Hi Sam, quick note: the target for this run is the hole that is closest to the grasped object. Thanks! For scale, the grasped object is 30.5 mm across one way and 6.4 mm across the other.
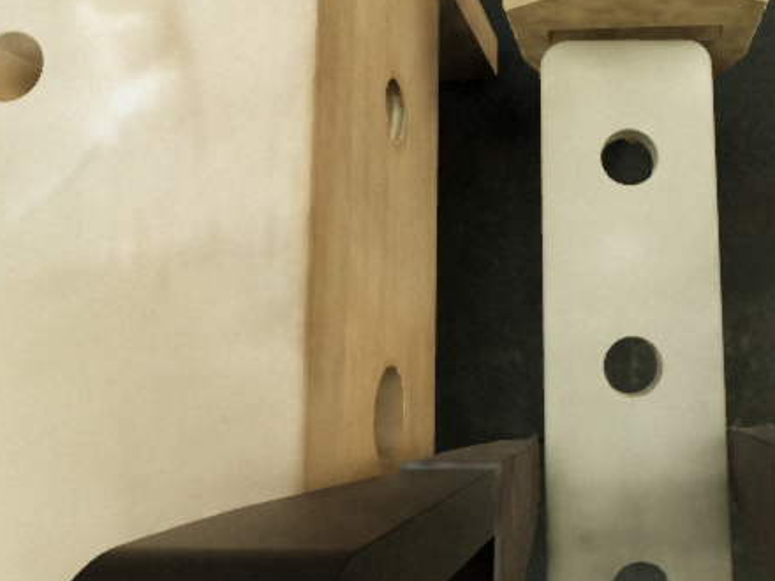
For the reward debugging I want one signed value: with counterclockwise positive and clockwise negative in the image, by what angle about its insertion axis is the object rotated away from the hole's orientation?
-6°
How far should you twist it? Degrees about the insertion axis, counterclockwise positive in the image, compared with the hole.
+6
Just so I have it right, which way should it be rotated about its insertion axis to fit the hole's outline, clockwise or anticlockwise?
Anticlockwise
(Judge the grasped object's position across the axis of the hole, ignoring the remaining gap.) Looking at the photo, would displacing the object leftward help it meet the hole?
No
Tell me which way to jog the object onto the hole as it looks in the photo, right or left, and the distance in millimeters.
Right, 1.6 millimeters
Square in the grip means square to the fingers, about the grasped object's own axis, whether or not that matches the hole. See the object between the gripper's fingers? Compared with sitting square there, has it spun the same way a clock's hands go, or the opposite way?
It has spun the same way as a clock's hands, by 6°.
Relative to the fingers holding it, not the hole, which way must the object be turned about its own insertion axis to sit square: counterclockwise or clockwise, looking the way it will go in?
Counterclockwise
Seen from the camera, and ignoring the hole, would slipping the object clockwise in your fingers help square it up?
No
